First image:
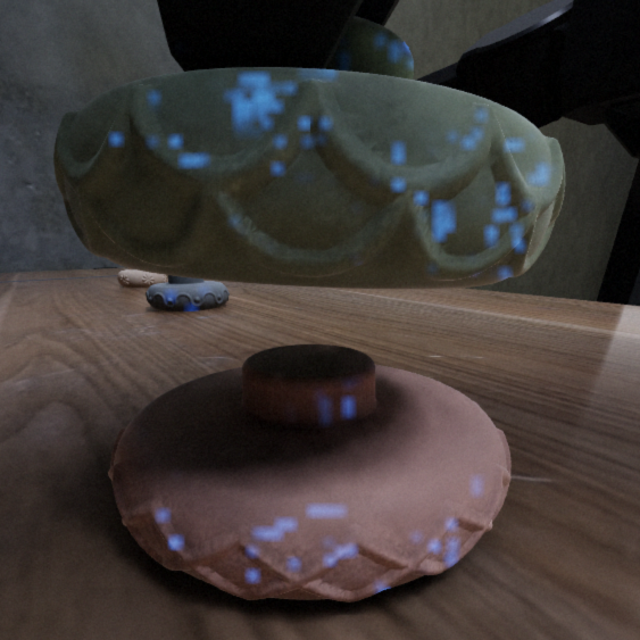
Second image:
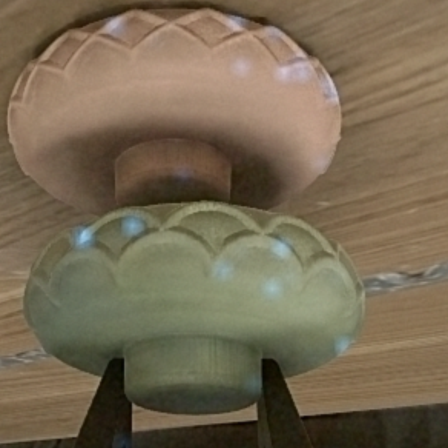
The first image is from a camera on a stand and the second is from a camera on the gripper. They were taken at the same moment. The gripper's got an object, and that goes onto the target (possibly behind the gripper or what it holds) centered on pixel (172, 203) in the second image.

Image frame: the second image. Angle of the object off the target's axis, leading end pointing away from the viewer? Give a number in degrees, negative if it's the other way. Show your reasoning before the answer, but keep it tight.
If it were straight, the object would be seen about 69° from end-on
It's seen about 66° from end-on
Its tail end leans 69 - 66 = 3° toward the viewer, so its leading end points away from the viewer
So: 3
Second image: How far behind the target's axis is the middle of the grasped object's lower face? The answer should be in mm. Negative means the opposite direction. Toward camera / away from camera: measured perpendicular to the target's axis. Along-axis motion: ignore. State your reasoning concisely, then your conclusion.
The second image: leading end at [191, 271], target at [172, 203]
The first image: leading end at [309, 268], target at [308, 358]
Let g be the gap along the axis, d the offset away from the second image's camera, and s the offset to the right in the second image
s ≈ 3.9 mm
In the second image it looks 14.1 mm out along the axis: 0.89 g + 0.45 d - 0.01 s = 14.1
In the first image it looks 0.4 mm across the axis (right is positive): -1.0 d - 0.05 s = 0.4
Solving: g = 16.2 mm, d = -0.6 mm
So: -0.6
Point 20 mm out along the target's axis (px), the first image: [306, 242]
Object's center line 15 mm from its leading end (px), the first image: [313, 158]
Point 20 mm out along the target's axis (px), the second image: [172, 289]
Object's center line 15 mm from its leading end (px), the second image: [192, 341]
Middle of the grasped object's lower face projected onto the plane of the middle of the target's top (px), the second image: [190, 202]
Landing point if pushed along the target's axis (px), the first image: [310, 364]
